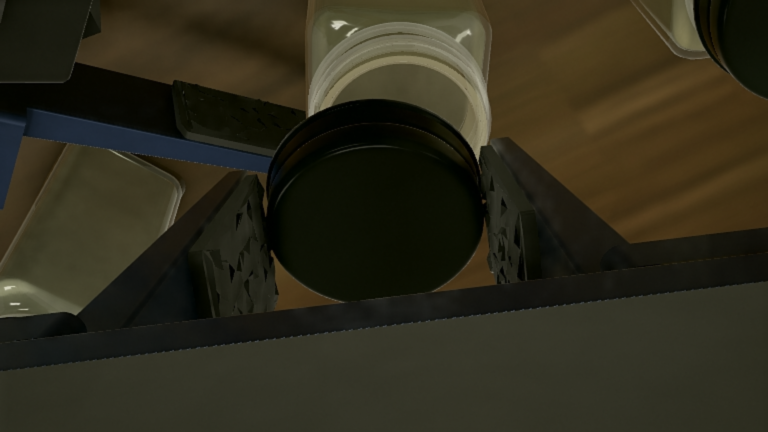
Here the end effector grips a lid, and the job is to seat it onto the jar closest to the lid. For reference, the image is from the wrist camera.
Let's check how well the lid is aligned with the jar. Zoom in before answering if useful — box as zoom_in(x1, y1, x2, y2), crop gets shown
zoom_in(150, 0, 530, 380)
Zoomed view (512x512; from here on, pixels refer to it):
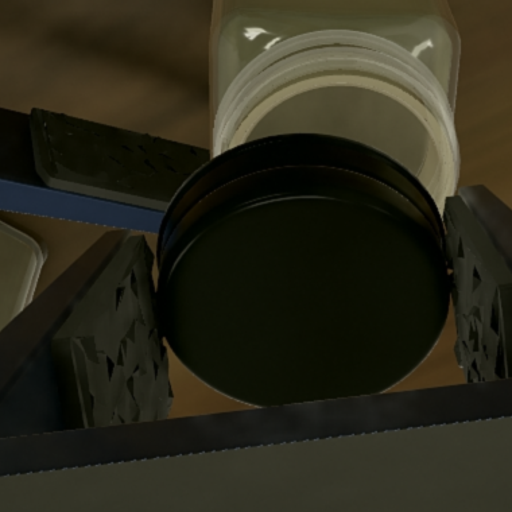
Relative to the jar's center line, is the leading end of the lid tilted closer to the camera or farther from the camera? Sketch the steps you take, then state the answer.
Leading end at (301, 254)
10 mm back along its center line: (303, 299)
If it were straight, that would be at (303, 293)
The difference has a component of 6.2 px farther from the camera
At about 6.09 px/mm, that's 6.2 / 6.09 = 1.0 mm
Its rear end leans asin(1.0 / 10) = 6° that way, so its leading end points closer to the camera
Final answer: Closer
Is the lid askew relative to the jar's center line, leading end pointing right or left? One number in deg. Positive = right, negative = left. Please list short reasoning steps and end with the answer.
Leading end at (301, 254)
10 mm back along its center line: (303, 299)
If it were straight, that would be at (303, 293)
The difference has a component of 0.9 px left
At about 7.31 px/mm, that's 0.9 / 7.31 = 0.1 mm
Its rear end leans asin(0.1 / 10) = 1° that way, so its leading end points right
Final answer: 1
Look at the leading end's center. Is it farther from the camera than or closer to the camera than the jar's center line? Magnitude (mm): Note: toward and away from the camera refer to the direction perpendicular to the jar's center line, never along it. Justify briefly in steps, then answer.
Leading end at (301, 254), jar at (338, 184)
Gap along the axis ≈ 12.3 mm
Pushed straight on, it lands at (299, 213)
Its miss has a component of 25.5 px farther from the camera
Scale that way ≈ 5.8 px/mm
Offset = 25.5 / 5.8 = 4.4 mm
Final answer: Farther, 4.4 mm
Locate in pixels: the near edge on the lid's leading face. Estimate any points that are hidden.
(289, 131)
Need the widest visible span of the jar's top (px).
237 px
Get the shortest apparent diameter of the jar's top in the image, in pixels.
209 px
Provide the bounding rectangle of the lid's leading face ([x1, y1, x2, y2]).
[157, 130, 444, 361]
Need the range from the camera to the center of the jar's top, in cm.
17.5 cm
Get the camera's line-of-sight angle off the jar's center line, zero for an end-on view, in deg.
28°
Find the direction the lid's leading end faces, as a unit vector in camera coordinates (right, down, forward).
[-0.03, -0.63, 0.78]
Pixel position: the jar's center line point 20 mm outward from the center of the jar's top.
(346, 253)
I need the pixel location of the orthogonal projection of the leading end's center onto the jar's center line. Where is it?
(343, 224)
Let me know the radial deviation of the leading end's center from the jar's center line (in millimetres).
7.7 mm
